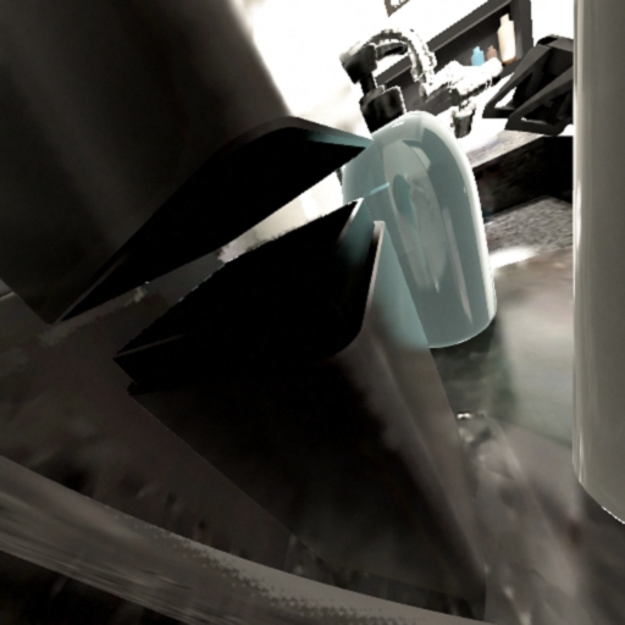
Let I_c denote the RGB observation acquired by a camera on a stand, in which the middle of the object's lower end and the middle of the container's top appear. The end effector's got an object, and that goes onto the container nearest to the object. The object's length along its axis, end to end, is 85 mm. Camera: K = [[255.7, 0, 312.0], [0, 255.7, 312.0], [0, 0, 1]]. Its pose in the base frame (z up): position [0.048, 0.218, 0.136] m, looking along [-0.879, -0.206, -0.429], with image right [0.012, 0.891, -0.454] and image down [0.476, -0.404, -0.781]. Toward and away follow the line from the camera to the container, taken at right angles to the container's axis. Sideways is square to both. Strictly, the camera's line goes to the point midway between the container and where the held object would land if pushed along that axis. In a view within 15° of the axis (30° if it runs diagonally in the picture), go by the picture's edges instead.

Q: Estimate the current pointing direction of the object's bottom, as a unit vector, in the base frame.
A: [0.13, 0.05, -0.99]
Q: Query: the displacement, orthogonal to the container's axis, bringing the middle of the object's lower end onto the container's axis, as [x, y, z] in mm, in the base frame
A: [-2.6, -3.4, 0.0]
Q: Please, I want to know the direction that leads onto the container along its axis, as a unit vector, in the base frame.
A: [0.00, 0.00, -1.00]
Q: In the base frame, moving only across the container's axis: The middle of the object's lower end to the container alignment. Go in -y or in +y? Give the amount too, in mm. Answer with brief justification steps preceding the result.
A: Move right ≈ -2.3 mm, along [-0.33, 0.94, 0.00]
Move away from the camera ≈ 3.6 mm, along [-0.94, -0.33, 0.00]
y: -2.3 × 0.94 + 3.6 × -0.33 = -3.4 mm
Answer: -y, 3.4 mm
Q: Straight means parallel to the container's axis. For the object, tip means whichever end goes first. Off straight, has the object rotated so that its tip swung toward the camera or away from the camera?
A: Toward the camera
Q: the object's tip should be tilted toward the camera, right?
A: no
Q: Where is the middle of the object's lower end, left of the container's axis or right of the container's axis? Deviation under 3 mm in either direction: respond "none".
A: none
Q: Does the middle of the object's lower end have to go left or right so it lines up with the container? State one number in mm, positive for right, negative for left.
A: -2.3
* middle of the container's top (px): [249, 268]
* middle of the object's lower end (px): [232, 225]
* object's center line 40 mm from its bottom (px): [116, 42]
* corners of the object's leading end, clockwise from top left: [39, 334], [264, 113], [377, 142], [226, 245]
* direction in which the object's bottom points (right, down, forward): [0.49, 0.82, 0.30]
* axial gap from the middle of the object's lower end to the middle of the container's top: 11.9 mm
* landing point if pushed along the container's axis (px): [258, 266]
